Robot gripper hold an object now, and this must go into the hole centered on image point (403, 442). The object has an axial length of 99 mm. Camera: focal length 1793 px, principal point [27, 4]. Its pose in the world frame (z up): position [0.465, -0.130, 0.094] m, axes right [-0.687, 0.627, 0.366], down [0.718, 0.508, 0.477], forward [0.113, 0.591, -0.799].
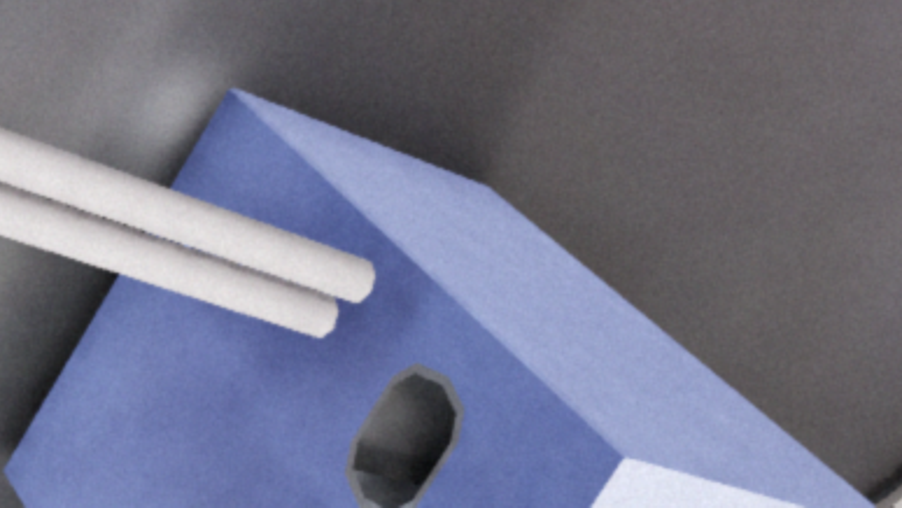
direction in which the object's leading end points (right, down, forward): [0.80, 0.33, 0.49]
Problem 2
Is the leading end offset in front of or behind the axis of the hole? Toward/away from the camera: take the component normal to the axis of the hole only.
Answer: behind
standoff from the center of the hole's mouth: 7.0 mm
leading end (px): [346, 300]
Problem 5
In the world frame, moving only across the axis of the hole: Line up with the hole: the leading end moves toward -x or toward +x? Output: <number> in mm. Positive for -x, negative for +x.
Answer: -6.3
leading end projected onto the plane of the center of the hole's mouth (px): [415, 321]
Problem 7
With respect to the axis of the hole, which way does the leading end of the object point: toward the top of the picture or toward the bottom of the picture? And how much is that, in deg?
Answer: down, 1 deg
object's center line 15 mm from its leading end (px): [177, 242]
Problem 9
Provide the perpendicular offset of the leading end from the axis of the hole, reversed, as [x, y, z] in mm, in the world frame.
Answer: [6.3, 1.7, 5.2]
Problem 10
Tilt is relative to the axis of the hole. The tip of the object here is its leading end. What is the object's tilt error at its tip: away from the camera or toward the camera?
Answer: The tip is off by 3° toward the camera.
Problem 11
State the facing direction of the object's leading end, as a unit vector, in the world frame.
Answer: [-0.26, 0.96, 0.06]
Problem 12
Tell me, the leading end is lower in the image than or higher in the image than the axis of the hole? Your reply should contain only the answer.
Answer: higher
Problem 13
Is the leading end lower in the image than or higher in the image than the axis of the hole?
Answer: higher
